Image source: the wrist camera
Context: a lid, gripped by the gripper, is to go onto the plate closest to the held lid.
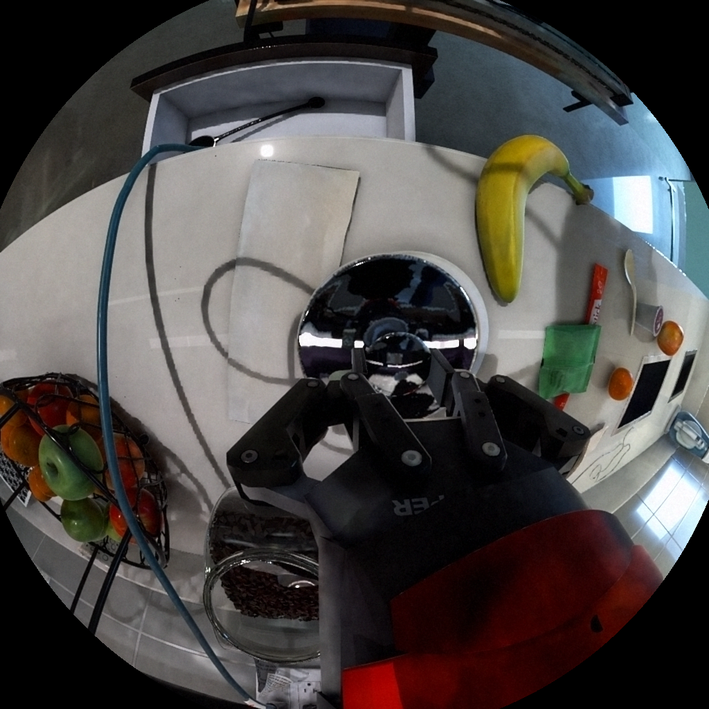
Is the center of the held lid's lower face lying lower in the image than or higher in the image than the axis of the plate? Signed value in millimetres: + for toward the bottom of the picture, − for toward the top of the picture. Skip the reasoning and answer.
-8.4
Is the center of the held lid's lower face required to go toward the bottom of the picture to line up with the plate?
yes
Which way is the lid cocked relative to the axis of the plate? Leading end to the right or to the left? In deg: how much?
right, 5°
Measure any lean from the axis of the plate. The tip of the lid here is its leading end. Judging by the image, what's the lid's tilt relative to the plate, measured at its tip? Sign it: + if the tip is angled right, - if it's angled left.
5°
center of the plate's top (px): (409,348)
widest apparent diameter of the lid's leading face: 170 px
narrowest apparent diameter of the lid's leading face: 159 px
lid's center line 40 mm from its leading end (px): (397,364)
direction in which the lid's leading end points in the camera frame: [-0.02, -0.39, 0.92]
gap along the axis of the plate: 6.1 mm
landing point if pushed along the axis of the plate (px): (386,339)
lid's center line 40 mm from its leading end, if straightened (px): (403,364)
